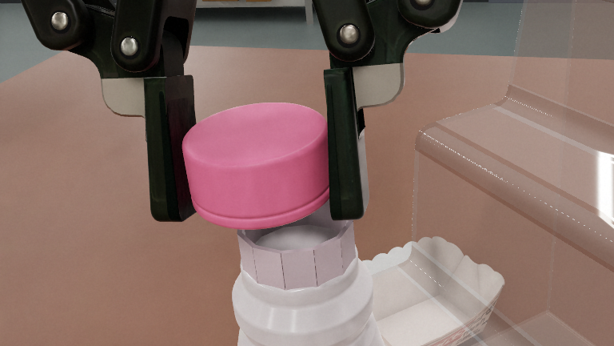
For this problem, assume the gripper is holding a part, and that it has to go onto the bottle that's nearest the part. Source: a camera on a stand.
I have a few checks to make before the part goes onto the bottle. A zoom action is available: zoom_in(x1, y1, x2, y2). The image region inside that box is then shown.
zoom_in(130, 16, 460, 346)
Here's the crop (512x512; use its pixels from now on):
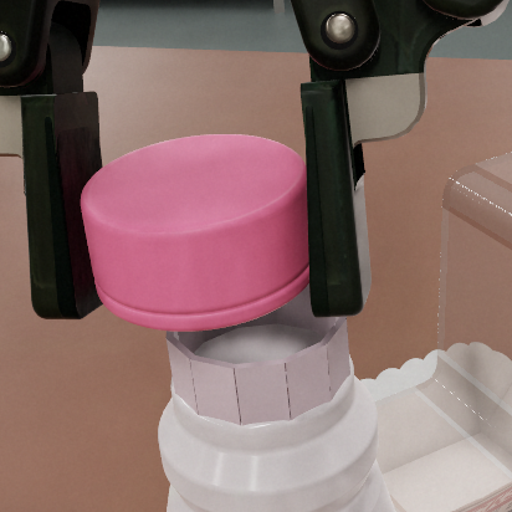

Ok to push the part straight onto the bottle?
Not yet. Move the part 7.5 mm right and 2.0 mm away from the camera. Then guide it straight on.

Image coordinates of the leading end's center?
x=208, y=273

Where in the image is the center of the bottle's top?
x=255, y=315

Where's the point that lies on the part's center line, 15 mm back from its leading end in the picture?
x=196, y=197

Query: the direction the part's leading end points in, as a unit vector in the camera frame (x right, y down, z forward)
[0.11, 0.88, 0.47]

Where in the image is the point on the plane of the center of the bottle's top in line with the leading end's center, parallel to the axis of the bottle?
x=215, y=326

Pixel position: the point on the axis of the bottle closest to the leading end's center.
x=249, y=262
